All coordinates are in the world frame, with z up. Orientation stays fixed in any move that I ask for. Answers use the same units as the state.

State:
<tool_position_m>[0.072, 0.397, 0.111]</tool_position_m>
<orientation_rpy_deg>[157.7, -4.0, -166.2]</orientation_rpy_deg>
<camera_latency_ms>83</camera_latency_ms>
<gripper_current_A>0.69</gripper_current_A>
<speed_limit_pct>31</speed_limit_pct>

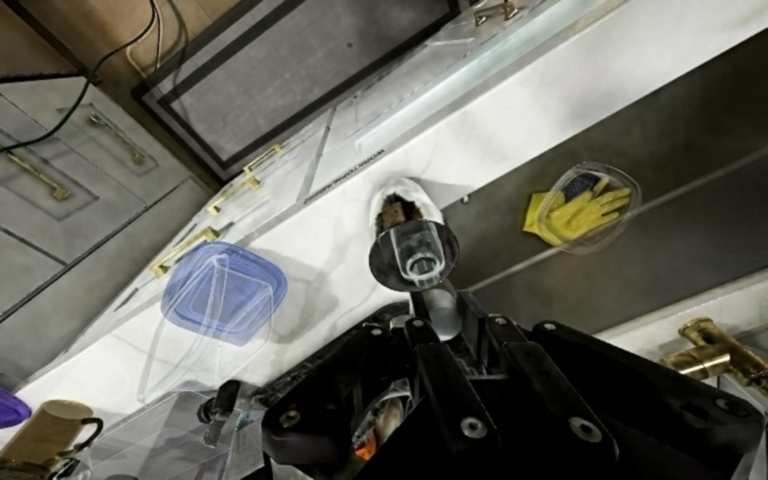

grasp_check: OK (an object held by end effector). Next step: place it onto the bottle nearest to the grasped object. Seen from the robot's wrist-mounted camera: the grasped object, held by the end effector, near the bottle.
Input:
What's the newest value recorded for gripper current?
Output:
0.69 A
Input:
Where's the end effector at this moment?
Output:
[0.072, 0.397, 0.111]
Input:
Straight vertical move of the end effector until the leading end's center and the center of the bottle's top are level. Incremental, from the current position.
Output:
[0.000, 0.000, -0.023]
